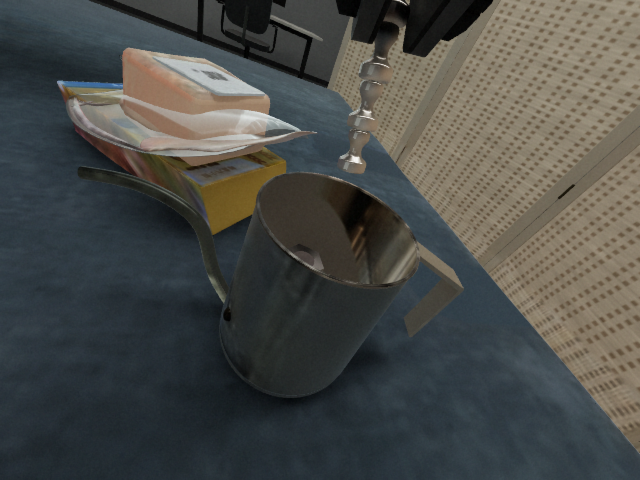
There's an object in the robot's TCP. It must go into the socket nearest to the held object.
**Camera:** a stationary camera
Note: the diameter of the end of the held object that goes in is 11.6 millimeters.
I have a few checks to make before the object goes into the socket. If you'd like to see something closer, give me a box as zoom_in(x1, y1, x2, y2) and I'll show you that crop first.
zoom_in(230, 80, 520, 370)
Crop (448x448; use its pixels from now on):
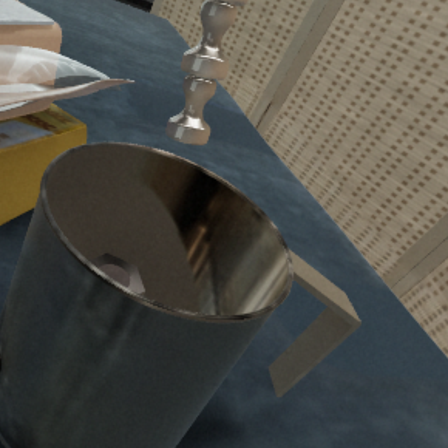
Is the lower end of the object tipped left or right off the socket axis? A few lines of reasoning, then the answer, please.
Lower end at (185, 139)
30 mm back along its center line: (218, 10)
If it were straight, that would be at (240, 18)
The difference has a component of 23.5 px left
At about 4.43 px/mm, that's 23.5 / 4.43 = 5.3 mm
Its top leans asin(5.3 / 30) = 10° that way, so its lower end points right
Answer: Right
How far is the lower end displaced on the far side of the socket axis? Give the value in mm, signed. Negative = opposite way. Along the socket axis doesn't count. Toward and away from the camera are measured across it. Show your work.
Lower end at (185, 139), socket at (113, 276)
Gap along the axis ≈ 55.2 mm
Pushed straight in, it lands at (122, 277)
Its miss has a component of 3.0 px away from the camera
Scale that way ≈ 1.94 px/mm
Offset = 3.0 / 1.94 = 1.5 mm
Answer: 1.5
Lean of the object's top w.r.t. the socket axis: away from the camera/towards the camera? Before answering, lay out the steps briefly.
If it were straight, the object would be seen about 69° from end-on
It's seen about 79° from end-on
Its top leans 79 - 69 = 10° away from the camera, so its lower end points towards the camera
Answer: Away
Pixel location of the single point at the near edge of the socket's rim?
(108, 288)
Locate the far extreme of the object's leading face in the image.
(187, 135)
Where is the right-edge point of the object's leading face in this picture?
(206, 144)
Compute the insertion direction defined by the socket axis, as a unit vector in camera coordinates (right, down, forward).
[-0.33, 0.72, 0.61]
